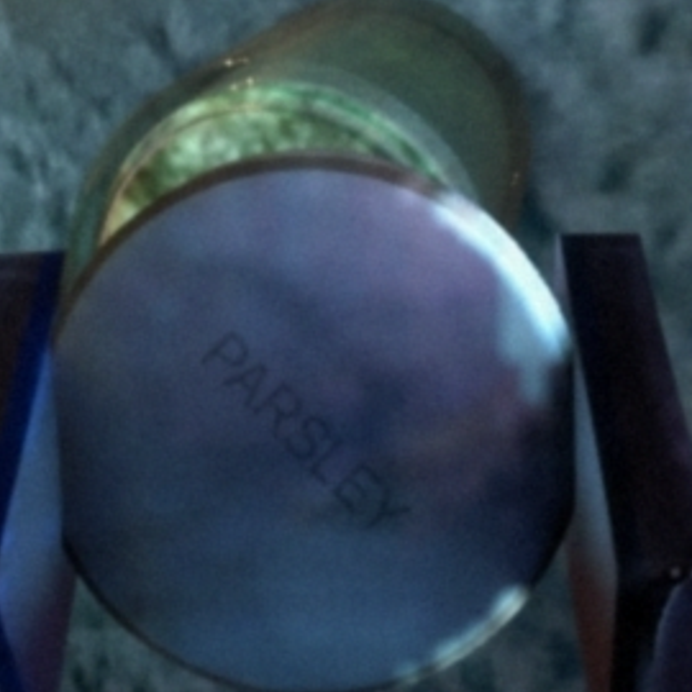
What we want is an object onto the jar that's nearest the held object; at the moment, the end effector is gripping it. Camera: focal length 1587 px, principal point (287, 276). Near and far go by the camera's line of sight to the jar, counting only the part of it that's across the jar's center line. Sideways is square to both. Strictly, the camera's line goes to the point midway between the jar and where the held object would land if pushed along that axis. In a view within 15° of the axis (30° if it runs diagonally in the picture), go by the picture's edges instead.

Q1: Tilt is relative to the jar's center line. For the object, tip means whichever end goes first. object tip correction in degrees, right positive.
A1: 2
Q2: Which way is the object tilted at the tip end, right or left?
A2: Left
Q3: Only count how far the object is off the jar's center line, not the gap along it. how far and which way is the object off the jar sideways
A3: 8.9 mm right
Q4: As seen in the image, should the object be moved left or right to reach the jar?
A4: Left
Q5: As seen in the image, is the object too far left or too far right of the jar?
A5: Too far right
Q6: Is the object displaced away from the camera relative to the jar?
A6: Yes
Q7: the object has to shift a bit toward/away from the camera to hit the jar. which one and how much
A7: toward, 1.3 mm
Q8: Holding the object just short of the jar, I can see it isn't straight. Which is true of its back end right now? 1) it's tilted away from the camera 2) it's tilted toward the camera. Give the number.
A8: 2
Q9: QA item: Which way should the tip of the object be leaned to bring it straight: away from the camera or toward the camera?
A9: The tip should be leaned 12° toward the camera.
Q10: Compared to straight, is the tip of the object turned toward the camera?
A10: No
